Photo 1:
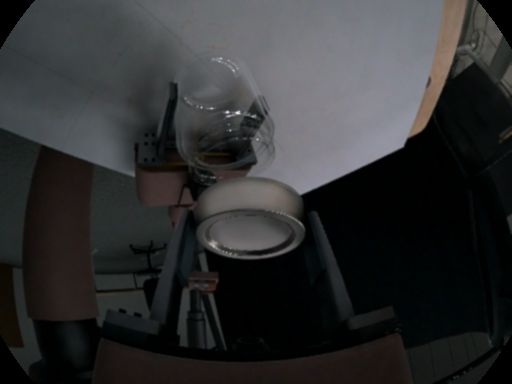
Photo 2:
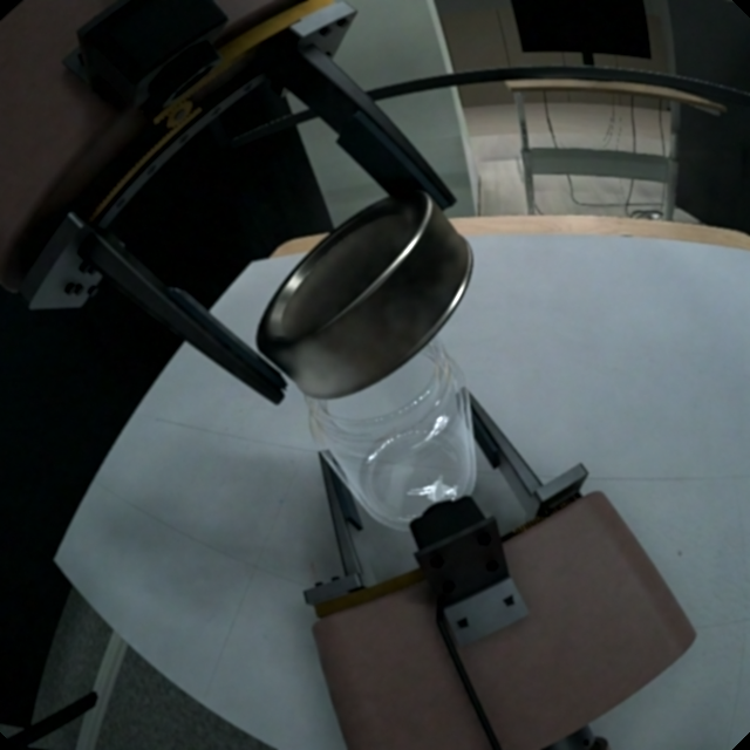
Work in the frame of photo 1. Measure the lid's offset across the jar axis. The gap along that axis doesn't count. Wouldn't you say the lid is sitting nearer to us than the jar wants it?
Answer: No
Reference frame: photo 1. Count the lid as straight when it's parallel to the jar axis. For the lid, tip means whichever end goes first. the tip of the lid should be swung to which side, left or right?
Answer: left
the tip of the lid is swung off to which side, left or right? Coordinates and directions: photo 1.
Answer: right
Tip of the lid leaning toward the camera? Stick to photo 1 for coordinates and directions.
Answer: No
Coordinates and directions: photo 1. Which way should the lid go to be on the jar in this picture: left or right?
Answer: left
